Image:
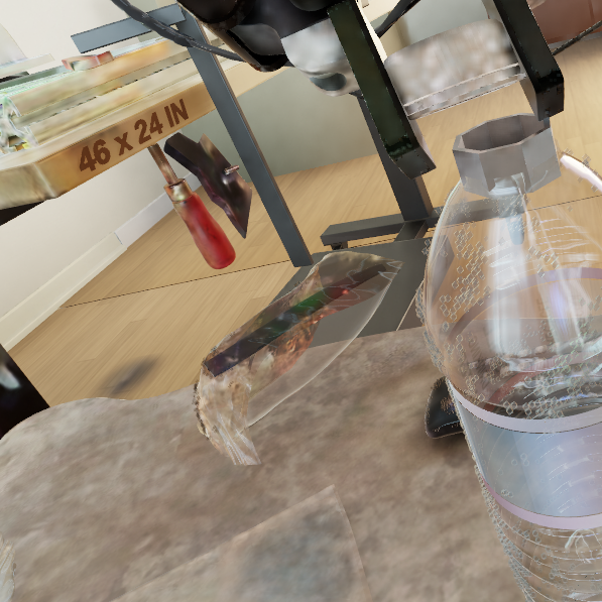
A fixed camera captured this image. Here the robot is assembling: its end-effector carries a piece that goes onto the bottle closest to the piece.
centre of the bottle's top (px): [501, 131]
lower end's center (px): [466, 100]
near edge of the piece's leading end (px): [463, 100]
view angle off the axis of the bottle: 72°
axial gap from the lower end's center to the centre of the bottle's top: 10 mm
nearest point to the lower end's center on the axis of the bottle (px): [490, 91]
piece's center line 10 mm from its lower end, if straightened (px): [454, 57]
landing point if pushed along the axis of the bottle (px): [478, 141]
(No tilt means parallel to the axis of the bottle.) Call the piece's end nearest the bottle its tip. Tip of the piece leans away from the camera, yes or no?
No
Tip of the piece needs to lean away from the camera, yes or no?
Yes
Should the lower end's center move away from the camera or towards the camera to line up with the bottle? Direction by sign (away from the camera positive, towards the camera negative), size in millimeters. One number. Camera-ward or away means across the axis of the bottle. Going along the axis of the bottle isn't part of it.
2
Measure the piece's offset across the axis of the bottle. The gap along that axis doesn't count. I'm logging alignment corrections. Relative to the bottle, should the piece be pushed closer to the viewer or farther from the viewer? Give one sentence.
It should be pushed farther from the viewer.
